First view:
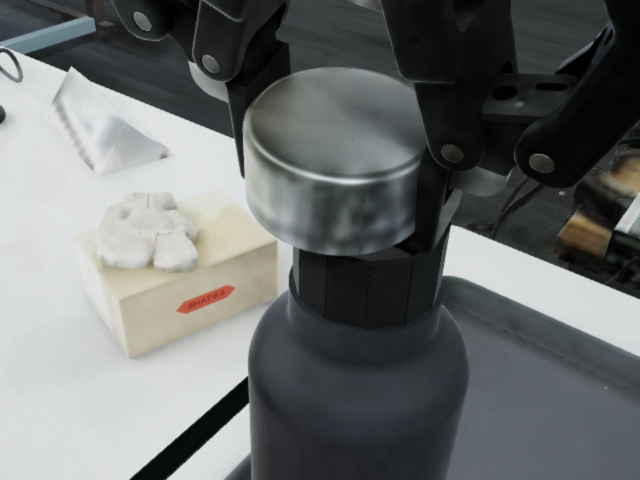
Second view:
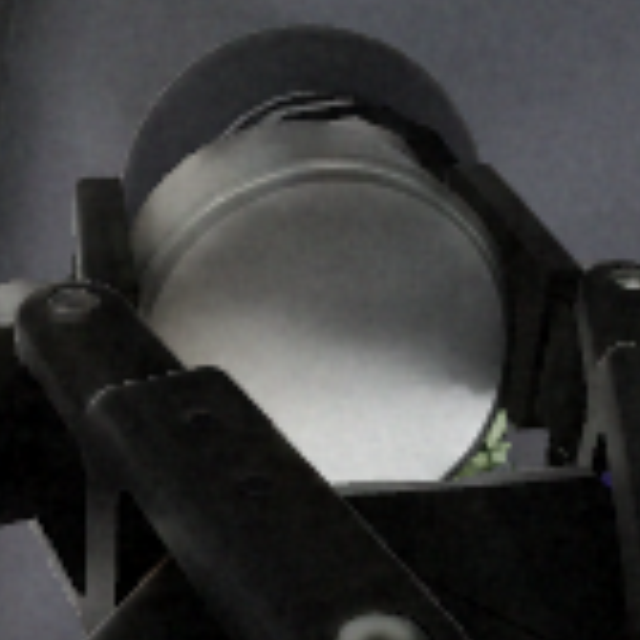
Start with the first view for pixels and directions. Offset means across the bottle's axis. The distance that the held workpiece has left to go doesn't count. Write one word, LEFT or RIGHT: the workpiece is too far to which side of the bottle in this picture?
LEFT
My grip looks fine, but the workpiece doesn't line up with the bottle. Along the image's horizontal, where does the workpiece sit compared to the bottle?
To the left of it.
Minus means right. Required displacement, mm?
-10 mm
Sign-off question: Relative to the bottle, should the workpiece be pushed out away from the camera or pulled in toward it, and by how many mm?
Out away from the camera, 1 mm
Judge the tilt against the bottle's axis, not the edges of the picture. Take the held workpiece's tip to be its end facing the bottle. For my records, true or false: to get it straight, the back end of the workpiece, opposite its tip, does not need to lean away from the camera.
False
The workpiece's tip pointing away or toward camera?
away
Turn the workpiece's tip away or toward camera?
toward
